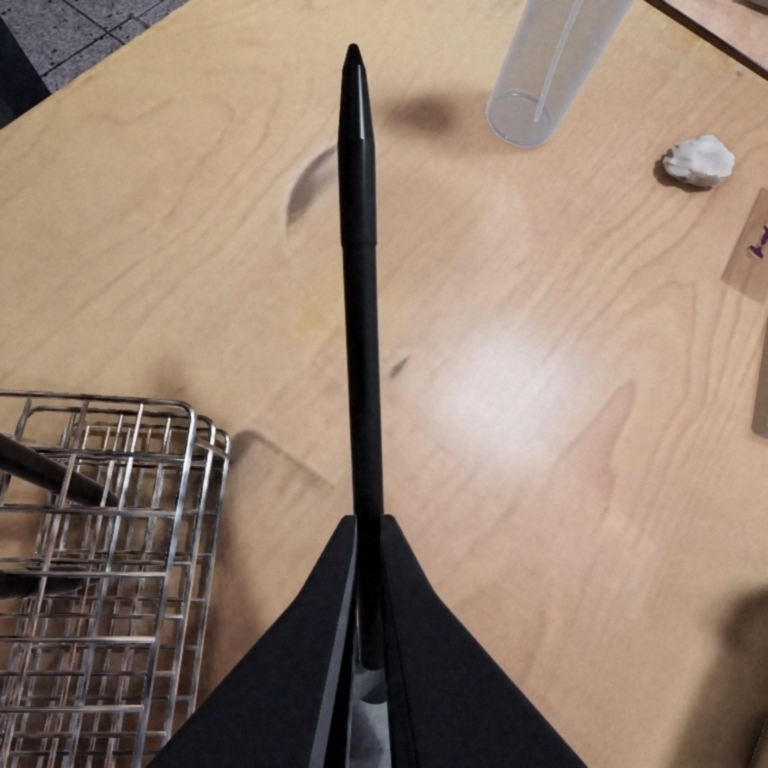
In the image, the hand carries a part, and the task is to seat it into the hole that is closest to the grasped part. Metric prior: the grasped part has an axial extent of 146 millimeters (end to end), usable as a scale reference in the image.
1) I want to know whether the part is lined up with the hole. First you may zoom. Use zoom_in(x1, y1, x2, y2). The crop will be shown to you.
zoom_in(270, 550, 480, 760)
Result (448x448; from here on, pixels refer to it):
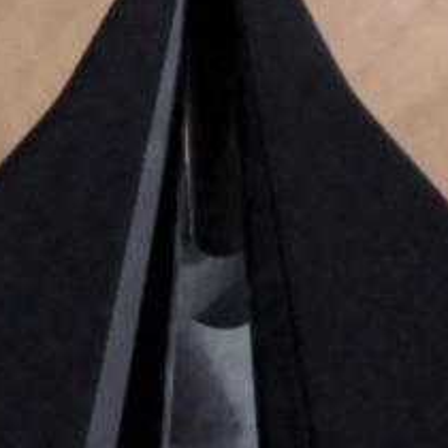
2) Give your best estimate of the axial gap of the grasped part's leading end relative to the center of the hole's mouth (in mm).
2.0 mm
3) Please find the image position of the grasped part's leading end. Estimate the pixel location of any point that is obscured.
(222, 236)
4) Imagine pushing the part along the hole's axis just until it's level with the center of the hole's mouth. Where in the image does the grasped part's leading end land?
(219, 249)
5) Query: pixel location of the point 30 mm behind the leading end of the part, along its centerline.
(215, 12)
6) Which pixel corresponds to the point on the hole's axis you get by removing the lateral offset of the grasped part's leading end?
(220, 268)
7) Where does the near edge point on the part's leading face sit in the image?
(215, 261)
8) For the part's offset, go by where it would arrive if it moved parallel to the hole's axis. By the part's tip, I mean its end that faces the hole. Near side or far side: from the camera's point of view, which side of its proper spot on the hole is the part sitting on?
Far side
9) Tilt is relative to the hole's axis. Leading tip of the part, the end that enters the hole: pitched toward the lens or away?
Toward the lens
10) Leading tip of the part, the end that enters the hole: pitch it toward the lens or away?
Away
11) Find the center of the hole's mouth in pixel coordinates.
(217, 281)
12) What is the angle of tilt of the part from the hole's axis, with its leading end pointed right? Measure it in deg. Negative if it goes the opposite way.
13
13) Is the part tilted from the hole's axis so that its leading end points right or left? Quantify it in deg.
Right, 13°
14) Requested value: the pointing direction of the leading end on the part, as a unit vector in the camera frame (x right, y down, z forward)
[0.02, 0.99, 0.16]
